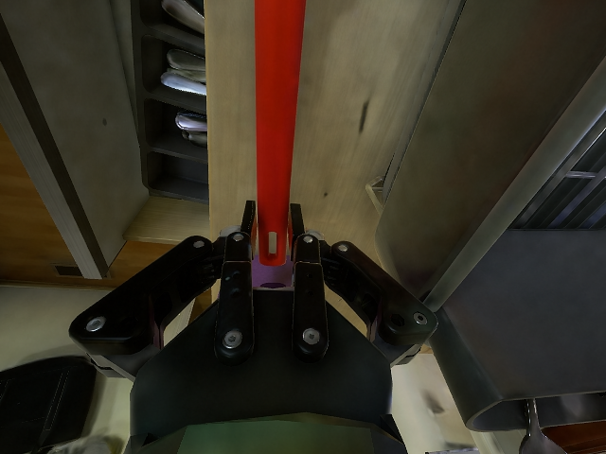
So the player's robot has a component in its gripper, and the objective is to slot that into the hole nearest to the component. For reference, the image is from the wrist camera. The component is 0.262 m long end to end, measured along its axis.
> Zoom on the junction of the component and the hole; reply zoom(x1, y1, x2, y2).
zoom(180, 160, 330, 310)
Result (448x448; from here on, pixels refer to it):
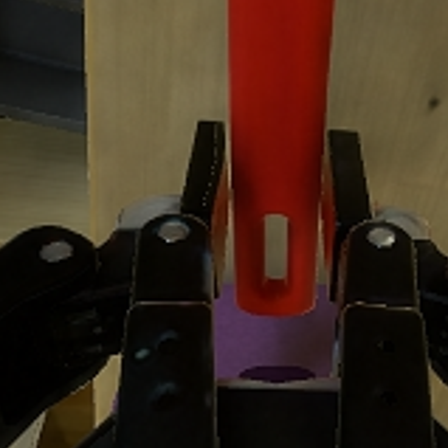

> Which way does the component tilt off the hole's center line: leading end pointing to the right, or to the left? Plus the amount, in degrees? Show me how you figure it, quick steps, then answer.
Leading end at (275, 308)
50 mm back along its center line: (279, 161)
If it were straight, that would be at (266, 161)
The difference has a component of 12.9 px to the right
At about 4.42 px/mm, that's 12.9 / 4.42 = 2.9 mm
Its rear end leans asin(2.9 / 50) = 3° that way, so its leading end points to the left
=> 3° left

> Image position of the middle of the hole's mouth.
(276, 379)

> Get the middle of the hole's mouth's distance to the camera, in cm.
22.5 cm

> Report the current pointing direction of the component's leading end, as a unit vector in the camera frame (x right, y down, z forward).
[-0.10, 0.77, 0.63]

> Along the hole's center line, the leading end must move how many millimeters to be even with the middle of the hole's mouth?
32.3 mm

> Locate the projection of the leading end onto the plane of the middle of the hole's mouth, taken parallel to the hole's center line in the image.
(279, 380)
